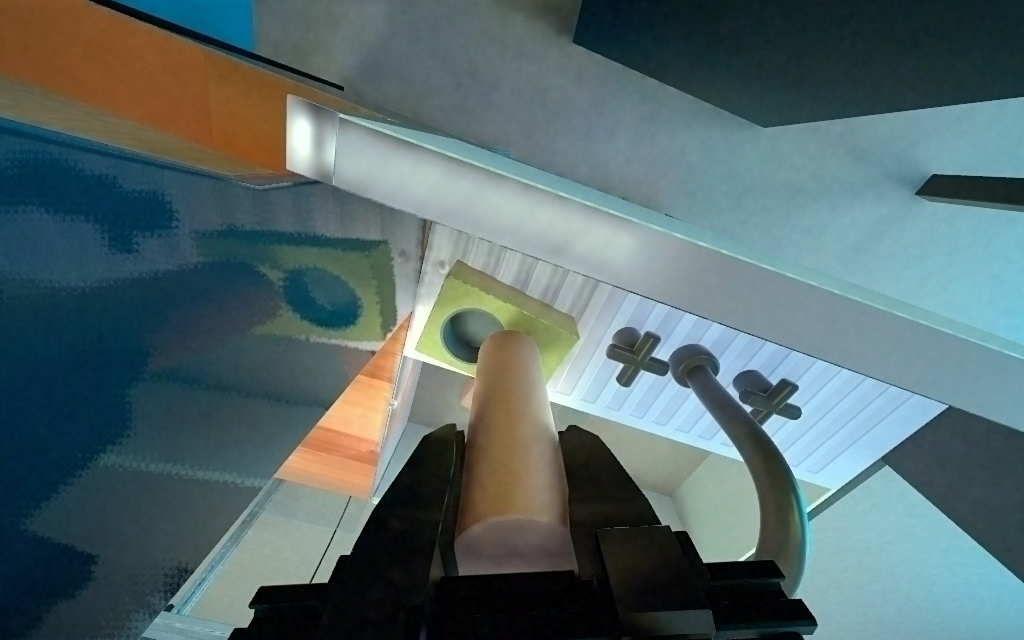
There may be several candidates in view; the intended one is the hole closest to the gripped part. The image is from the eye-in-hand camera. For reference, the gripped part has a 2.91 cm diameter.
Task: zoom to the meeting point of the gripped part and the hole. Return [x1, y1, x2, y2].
[350, 210, 780, 640]
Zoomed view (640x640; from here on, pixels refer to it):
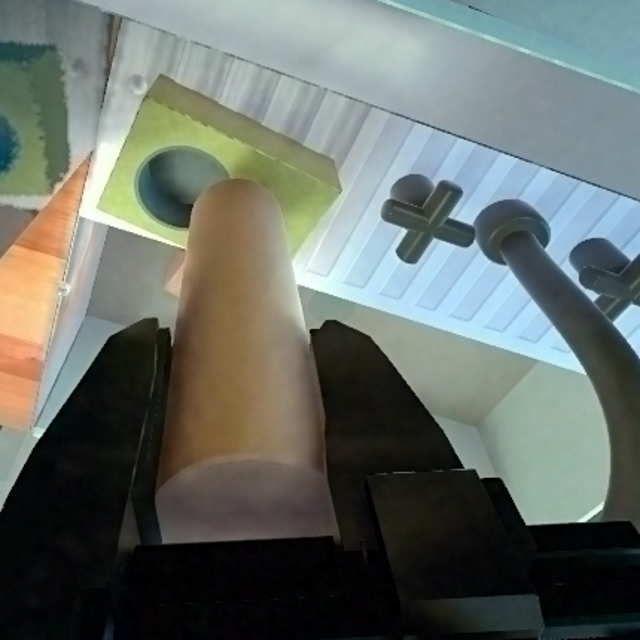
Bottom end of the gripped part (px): [236, 219]
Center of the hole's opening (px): [183, 190]
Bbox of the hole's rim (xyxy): [138, 149, 228, 228]
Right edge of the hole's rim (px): [228, 199]
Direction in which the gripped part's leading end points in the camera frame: [-0.03, -0.40, 0.92]
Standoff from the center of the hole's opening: 17.9 mm
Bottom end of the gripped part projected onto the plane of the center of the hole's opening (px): [239, 191]
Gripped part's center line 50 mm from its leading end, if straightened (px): [223, 342]
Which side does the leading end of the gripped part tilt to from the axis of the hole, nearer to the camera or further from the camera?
Further
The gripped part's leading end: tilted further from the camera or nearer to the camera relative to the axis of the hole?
Further
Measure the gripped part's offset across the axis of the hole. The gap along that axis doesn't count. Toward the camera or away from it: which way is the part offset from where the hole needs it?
Toward
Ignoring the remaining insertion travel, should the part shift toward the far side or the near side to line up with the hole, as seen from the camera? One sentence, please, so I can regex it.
It should shift toward the far side.
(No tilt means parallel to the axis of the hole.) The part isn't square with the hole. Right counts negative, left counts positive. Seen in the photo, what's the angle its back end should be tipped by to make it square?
4°
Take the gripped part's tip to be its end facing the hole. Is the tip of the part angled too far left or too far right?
Too far left
